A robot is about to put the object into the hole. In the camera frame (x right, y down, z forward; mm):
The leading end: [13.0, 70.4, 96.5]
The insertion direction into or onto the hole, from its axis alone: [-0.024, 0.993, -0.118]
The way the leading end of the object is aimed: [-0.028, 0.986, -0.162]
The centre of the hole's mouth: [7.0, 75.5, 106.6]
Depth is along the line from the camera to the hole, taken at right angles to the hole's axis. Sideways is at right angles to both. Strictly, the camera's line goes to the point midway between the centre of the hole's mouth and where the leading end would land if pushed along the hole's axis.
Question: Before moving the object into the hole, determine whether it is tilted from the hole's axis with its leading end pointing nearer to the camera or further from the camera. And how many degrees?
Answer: 2.5 deg nearer
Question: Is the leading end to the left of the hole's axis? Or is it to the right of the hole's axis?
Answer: right
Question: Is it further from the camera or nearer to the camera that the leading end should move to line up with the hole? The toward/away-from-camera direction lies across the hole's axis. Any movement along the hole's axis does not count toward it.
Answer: further
